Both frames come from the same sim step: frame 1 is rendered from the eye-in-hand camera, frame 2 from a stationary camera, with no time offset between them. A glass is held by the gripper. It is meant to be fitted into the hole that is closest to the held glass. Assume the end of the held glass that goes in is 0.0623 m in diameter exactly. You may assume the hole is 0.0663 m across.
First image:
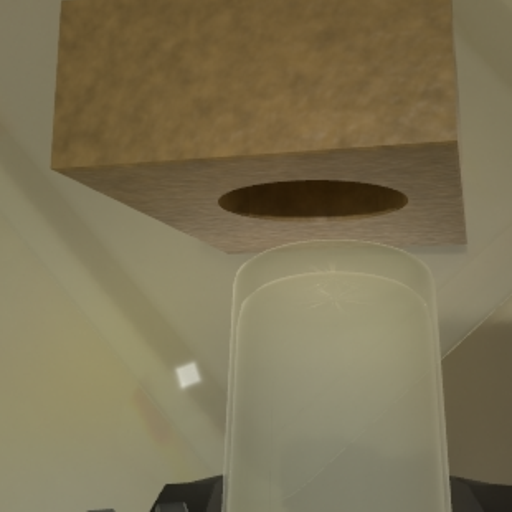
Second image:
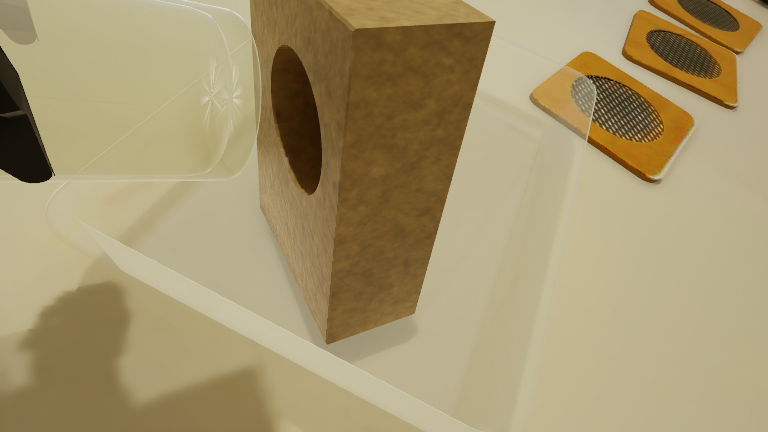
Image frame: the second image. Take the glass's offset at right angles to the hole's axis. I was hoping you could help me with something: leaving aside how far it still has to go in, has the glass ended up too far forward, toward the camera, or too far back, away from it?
forward
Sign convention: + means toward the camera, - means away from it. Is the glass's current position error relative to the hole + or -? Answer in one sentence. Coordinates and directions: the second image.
The error is +.
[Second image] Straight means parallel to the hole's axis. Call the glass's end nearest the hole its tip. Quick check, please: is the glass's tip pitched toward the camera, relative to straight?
No
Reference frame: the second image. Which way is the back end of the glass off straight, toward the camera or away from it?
Toward the camera, by 9.3°.
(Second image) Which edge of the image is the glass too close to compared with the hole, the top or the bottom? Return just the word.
top
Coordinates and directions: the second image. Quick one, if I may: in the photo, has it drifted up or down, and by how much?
Up, 12.7 mm
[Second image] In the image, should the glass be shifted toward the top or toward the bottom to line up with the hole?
Toward the bottom
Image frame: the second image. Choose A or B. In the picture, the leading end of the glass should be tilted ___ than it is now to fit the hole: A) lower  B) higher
B
